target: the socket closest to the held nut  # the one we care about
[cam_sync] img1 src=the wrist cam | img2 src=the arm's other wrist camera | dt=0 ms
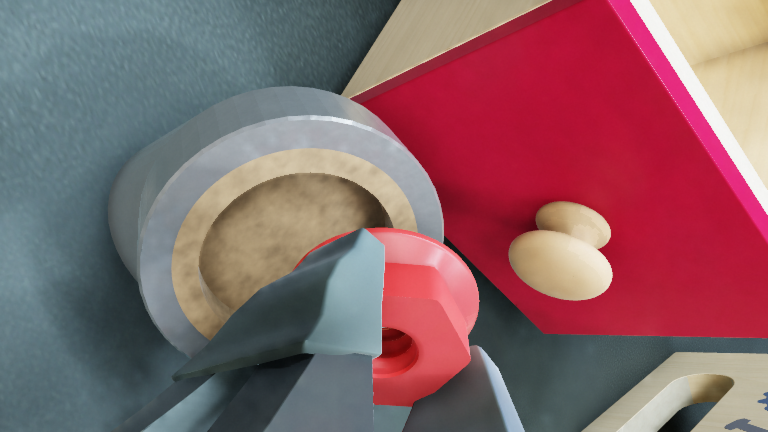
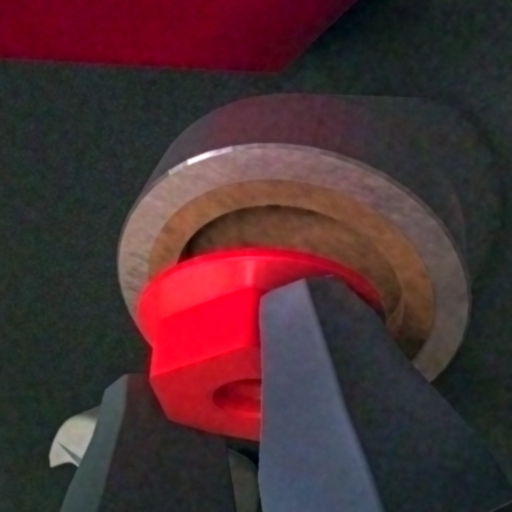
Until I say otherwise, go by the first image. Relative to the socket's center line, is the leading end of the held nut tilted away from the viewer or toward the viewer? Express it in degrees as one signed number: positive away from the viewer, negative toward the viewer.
-1
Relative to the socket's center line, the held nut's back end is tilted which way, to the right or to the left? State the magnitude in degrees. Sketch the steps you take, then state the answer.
Leading end at (381,302)
10 mm back along its center line: (381,342)
If it were straight, that would be at (398,336)
The difference has a component of 18.8 px to the left
At about 5.77 px/mm, that's 18.8 / 5.77 = 3.3 mm
Its back end leans asin(3.3 / 10) = 19° that way, so its leading end points to the right
Answer: 19 deg left
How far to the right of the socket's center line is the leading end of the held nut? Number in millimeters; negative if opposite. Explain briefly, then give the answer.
Leading end at (381,302), socket at (301,263)
Gap along the axis ≈ 16.7 mm
Pushed straight in, it lands at (357,256)
Its miss has a component of 54.3 px to the right
Scale that way ≈ 4.88 px/mm
Offset = 54.3 / 4.88 = 11.1 mm
Answer: 11.1
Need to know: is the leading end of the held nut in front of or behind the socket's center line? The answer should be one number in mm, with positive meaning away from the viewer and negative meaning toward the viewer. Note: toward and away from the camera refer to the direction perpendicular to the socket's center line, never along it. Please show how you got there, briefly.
The first image: leading end at (381,302), socket at (301,263)
The second image: leading end at (261,316), socket at (285,300)
Let g be the gap along the axis, d the offset away from the first image's camera, and s the offset to the right in the first image
s ≈ 11.1 mm
In the first image it looks 12.0 mm out along the axis: 0.56 g + 0.82 d - 0.06 s = 12.0
In the second image it looks 3.1 mm out along the axis: 0.69 g - 0.41 d - 0.6 s = 3.1
Solving: g = 16.6 mm, d = 4.1 mm
Answer: 4.1
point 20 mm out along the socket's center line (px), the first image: (323,323)
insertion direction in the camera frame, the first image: [-0.30, -0.47, 0.83]
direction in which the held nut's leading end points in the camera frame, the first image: [0.01, -0.59, 0.81]
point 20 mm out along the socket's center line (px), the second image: (265,390)
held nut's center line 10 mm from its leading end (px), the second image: (260,382)
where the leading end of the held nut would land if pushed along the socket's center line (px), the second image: (280,246)
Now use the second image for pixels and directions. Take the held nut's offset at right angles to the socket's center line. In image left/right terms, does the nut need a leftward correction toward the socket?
No
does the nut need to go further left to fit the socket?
no
